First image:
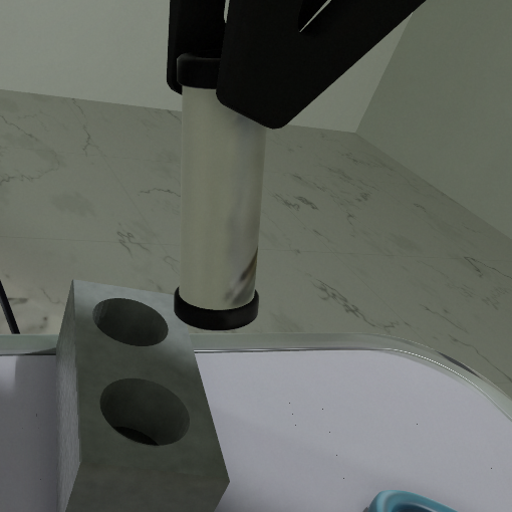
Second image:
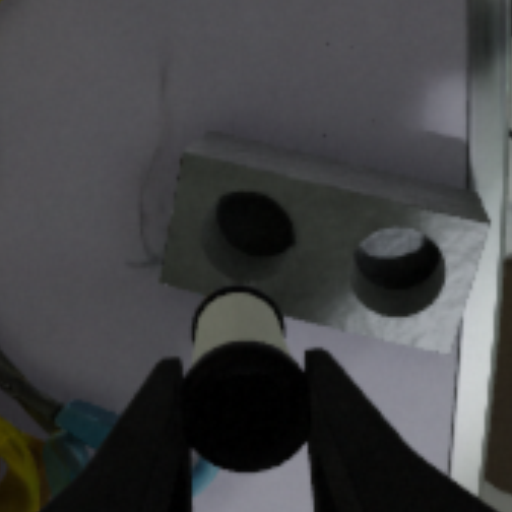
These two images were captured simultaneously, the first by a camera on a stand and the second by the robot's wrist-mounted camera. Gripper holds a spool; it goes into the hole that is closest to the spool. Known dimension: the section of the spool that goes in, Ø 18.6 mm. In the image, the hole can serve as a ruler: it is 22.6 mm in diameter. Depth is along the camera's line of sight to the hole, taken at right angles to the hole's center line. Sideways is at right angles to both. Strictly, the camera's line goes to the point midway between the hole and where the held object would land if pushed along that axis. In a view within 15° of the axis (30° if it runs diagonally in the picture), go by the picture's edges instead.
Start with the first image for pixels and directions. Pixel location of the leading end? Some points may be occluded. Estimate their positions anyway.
(215, 311)
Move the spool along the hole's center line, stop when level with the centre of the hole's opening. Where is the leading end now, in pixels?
(178, 399)
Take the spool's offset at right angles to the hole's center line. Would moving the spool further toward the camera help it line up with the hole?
Yes
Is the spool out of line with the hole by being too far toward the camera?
No
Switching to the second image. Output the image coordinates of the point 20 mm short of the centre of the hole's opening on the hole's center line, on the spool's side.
(229, 266)
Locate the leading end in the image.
(238, 327)
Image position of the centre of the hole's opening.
(246, 237)
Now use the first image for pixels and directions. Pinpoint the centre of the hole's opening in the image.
(144, 409)
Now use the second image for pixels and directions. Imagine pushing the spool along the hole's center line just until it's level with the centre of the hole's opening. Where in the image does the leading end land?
(261, 279)
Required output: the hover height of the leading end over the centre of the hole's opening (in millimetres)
27.7 mm
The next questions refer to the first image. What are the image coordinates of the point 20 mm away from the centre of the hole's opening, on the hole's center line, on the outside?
(168, 347)
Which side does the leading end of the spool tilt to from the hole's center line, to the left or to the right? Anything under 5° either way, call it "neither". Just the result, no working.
Right
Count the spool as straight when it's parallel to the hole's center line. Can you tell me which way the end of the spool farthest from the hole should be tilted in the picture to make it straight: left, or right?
Right
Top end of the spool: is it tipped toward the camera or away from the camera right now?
away
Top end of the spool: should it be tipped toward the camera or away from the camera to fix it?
toward
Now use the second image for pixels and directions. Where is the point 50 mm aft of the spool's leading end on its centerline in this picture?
(235, 402)
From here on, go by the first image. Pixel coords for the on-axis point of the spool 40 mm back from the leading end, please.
(225, 131)
